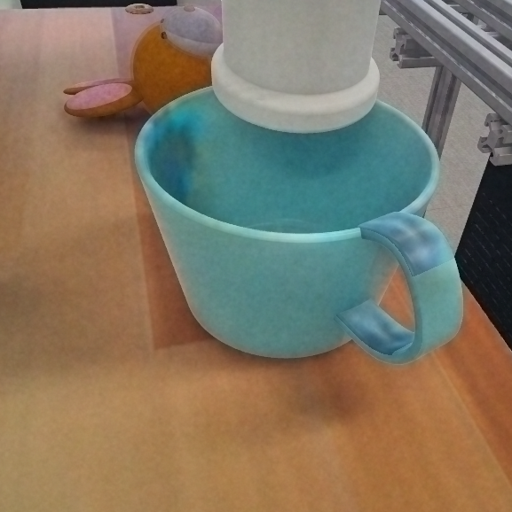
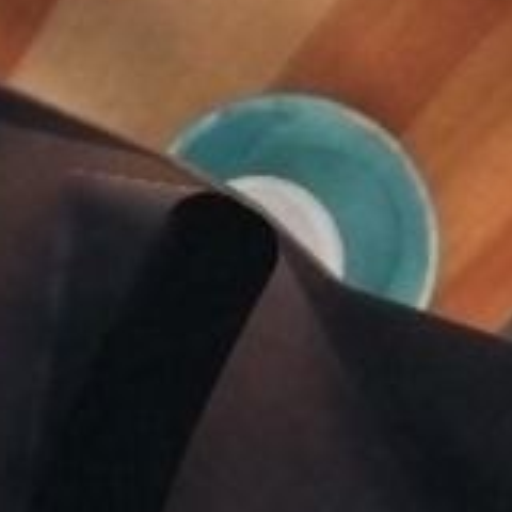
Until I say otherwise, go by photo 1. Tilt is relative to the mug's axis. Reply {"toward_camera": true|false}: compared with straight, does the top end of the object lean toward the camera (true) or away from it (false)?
{"toward_camera": true}

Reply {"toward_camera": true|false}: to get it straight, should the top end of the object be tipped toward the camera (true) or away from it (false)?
{"toward_camera": false}

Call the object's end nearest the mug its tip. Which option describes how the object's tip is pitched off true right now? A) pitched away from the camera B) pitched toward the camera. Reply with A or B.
A
